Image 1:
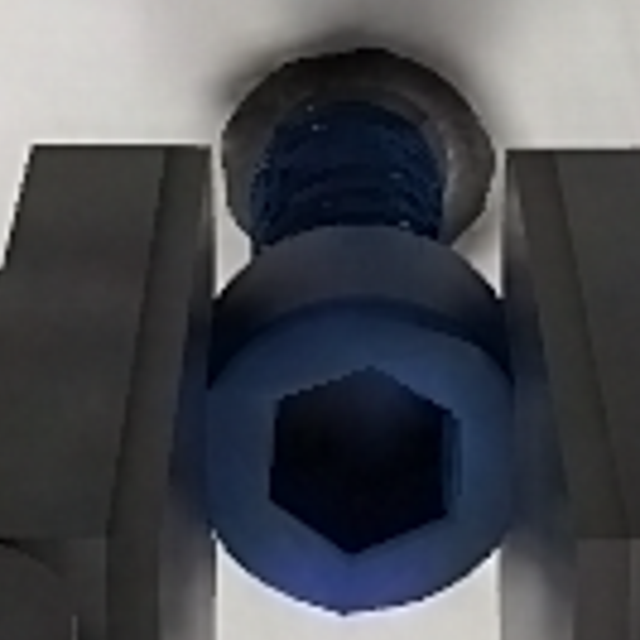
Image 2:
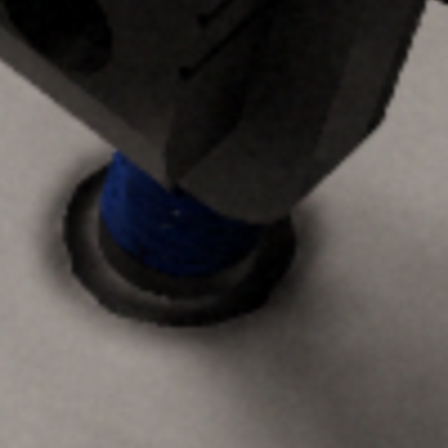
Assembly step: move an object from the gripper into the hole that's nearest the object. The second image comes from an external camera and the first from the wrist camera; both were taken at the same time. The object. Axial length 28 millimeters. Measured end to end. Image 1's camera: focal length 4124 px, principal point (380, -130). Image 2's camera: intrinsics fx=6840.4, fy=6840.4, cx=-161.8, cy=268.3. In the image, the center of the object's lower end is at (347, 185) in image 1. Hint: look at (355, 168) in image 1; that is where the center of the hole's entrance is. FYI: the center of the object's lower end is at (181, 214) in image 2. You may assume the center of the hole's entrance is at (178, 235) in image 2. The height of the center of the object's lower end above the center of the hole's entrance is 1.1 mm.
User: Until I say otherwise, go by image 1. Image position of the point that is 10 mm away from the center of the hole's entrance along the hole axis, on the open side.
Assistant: (360, 277)

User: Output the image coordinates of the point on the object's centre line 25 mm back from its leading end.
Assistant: (360, 426)

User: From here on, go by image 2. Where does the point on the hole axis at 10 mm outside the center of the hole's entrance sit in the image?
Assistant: (200, 107)

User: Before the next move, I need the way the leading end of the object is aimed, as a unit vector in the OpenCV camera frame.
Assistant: [-0.14, 0.56, 0.81]

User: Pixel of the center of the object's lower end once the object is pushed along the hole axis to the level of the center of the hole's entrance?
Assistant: (179, 228)

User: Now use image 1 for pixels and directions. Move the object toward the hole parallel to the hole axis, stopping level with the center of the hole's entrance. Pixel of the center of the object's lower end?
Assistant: (346, 173)

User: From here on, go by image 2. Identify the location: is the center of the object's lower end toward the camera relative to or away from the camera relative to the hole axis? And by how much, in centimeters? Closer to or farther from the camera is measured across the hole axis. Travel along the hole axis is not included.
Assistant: away, 0.05 cm

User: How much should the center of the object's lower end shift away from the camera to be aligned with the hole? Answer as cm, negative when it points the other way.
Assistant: -0.05

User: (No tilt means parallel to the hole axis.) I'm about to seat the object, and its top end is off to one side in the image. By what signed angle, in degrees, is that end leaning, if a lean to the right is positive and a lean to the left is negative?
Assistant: 5°
